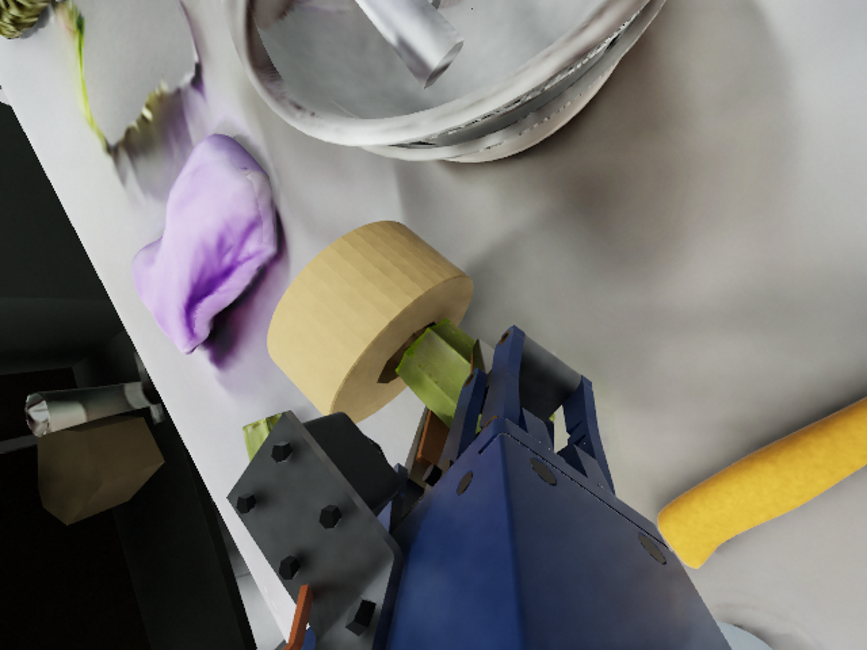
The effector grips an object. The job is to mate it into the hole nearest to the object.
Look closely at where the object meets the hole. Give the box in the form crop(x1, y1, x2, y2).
crop(330, 260, 490, 420)
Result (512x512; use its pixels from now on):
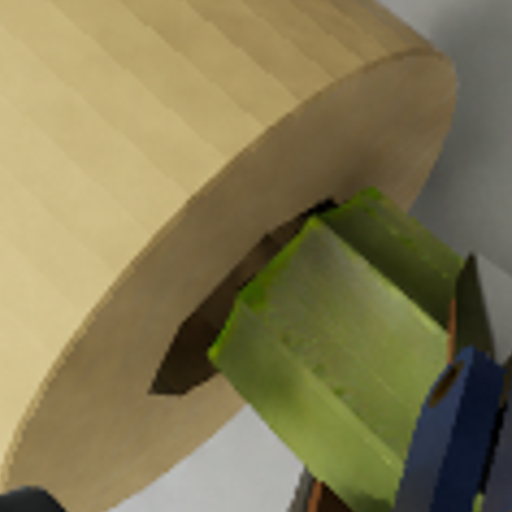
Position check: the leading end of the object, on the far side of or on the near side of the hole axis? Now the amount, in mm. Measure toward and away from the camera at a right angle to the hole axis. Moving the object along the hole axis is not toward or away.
Hard to tell from this view: somewhere between 2.0 mm to the near side and 9.0 mm to the far side. A closer look or another angle would help.
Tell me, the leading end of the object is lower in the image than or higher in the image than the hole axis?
Higher
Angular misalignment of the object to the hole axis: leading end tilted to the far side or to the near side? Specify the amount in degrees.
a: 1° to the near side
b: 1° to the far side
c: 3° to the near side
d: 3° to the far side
d
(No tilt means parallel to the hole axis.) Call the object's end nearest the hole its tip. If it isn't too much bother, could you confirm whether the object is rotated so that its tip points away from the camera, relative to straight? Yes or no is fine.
Yes
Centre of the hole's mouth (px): [251, 304]
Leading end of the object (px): [296, 277]
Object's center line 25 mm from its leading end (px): [407, 384]
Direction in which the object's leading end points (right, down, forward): [-0.70, -0.64, 0.32]
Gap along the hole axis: 1.6 mm
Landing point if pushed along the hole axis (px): [288, 271]
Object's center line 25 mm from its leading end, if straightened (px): [410, 382]
